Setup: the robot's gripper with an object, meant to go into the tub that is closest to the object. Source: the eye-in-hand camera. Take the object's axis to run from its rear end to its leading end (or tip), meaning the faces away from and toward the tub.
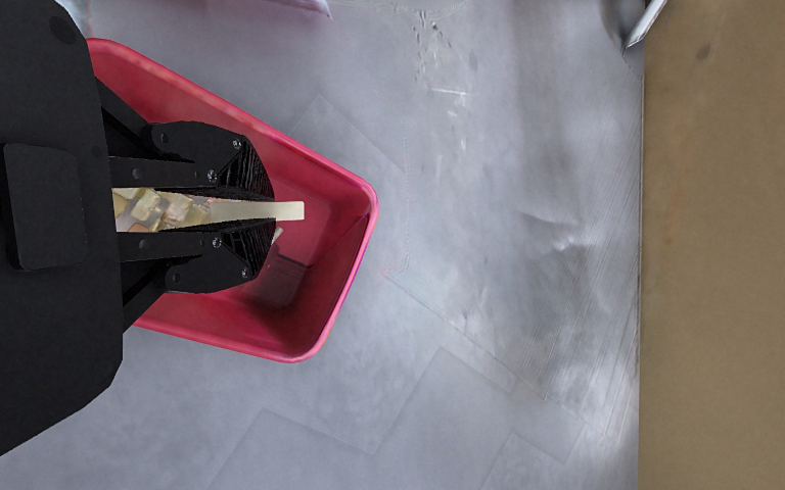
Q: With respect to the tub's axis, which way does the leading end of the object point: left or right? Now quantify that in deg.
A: 1 degree left
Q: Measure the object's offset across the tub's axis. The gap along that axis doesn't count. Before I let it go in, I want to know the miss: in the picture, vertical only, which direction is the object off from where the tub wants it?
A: Up
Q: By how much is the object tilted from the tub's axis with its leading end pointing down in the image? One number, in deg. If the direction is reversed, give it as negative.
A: 2
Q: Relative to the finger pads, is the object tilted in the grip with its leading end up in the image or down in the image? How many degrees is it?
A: Unclear from this view: somewhere between 20 degrees up and 13 degrees down. A closer look or another angle would help.
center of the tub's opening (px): (214, 225)
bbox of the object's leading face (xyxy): [209, 201, 303, 222]
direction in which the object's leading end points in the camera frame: [-0.42, -0.08, 0.91]
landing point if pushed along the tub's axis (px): (259, 211)
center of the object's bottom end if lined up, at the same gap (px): (214, 225)
